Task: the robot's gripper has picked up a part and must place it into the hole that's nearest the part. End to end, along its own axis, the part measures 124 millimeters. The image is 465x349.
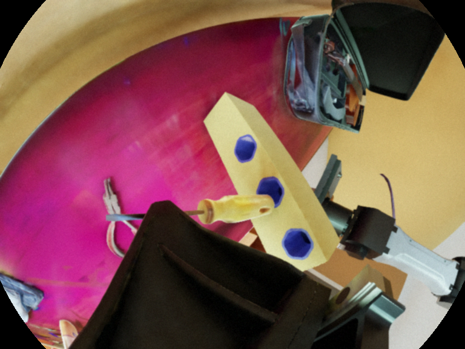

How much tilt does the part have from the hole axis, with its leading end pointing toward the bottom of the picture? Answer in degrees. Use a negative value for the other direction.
1.3

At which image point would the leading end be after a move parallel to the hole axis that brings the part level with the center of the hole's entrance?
[269, 203]

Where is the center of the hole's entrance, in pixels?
[269, 192]

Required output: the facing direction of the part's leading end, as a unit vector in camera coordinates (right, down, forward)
[0.72, 0.05, 0.69]

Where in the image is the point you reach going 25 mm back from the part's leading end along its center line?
[248, 206]

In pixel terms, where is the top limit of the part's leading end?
[265, 194]

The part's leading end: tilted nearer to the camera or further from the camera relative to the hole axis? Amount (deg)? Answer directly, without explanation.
2.1° nearer

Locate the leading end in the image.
[266, 204]

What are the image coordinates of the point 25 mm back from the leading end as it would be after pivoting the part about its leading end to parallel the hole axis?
[249, 207]

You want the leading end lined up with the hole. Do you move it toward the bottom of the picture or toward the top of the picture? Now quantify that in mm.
10 mm up
